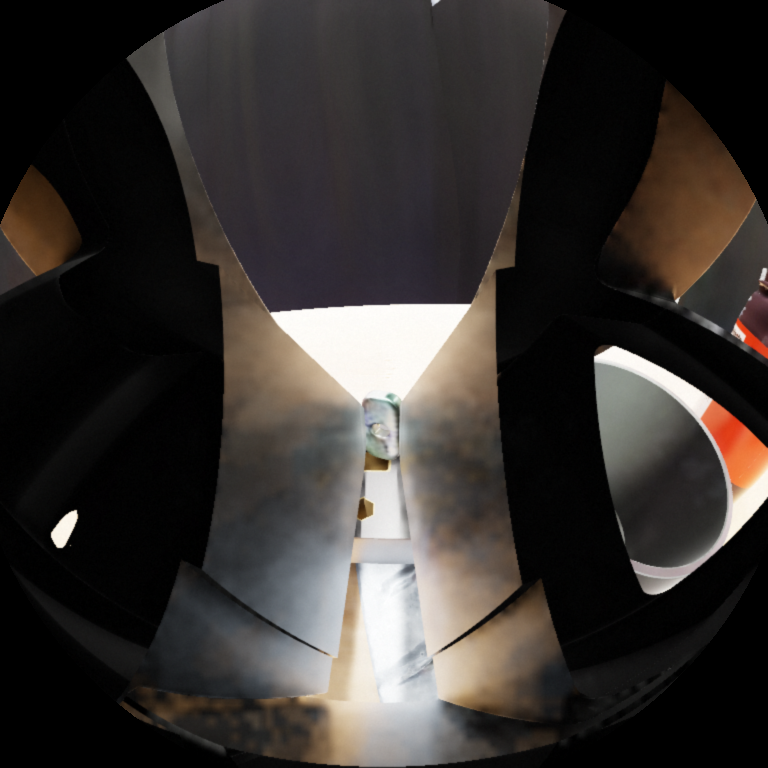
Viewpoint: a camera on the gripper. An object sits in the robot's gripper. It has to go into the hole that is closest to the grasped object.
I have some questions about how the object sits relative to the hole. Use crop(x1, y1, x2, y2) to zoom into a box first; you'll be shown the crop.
crop(320, 350, 450, 480)
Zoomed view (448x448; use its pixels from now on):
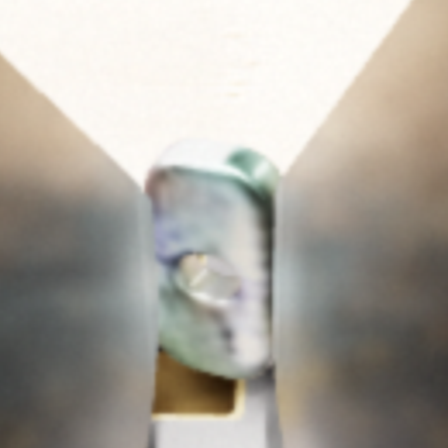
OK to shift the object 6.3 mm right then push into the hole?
Not yet. That move goes the wrong way. Tilt the object's tail end 8° closer to the camera, pivoting on its bottom. Turn it 19° counterclockwise, as seen from its tail end. Shift the object 6.3 mm left. Then guide it straight in.
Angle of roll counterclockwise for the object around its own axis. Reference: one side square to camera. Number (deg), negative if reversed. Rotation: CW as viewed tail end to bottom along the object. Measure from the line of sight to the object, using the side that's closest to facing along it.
-22
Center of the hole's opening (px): [160, 382]
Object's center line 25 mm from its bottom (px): [213, 157]
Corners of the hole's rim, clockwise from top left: [90, 351], [237, 352], [235, 415], [80, 412]
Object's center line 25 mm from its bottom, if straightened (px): [207, 183]
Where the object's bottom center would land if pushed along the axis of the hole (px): [220, 373]
